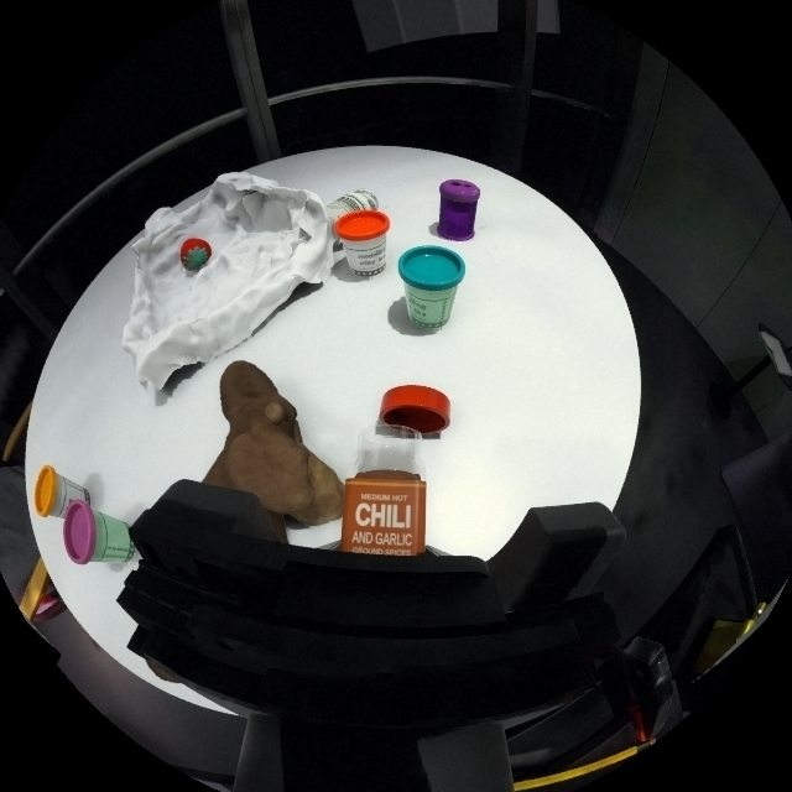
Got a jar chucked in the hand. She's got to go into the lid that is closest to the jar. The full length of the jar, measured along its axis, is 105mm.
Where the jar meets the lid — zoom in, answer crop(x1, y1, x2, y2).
crop(290, 360, 510, 580)
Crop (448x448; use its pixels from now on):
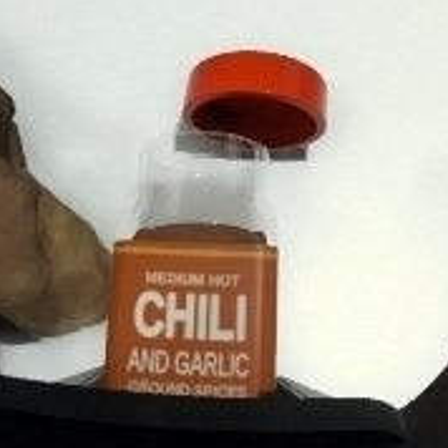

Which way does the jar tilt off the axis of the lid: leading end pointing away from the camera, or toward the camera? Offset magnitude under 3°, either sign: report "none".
none

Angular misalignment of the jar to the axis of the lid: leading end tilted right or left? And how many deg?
Left, 5°

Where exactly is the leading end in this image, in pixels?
(204, 153)

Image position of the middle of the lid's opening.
(253, 124)

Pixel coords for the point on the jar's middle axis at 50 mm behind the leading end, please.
(195, 324)

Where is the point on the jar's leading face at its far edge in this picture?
(203, 173)

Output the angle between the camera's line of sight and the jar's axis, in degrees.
71°

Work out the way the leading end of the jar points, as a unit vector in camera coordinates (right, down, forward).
[0.04, -0.89, 0.46]

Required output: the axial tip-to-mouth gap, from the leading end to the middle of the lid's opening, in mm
11.5 mm

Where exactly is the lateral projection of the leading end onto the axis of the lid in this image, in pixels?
(250, 159)

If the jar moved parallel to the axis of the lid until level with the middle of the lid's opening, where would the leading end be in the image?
(209, 118)
